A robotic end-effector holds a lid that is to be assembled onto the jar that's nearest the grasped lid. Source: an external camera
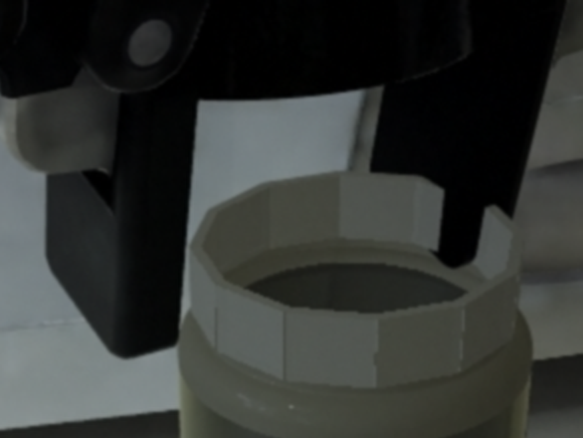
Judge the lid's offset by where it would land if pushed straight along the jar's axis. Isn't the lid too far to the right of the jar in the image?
No
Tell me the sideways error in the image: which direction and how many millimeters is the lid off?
Left, 8.7 mm
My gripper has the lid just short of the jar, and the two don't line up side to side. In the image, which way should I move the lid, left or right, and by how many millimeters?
Right, 8.7 mm
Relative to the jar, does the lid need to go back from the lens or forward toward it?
Forward toward the lens, 7.4 mm.
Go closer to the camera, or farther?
Closer.
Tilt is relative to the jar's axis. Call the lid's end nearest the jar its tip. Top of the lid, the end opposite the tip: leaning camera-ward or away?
Away
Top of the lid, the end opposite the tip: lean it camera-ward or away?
Camera-ward
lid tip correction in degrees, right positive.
-3
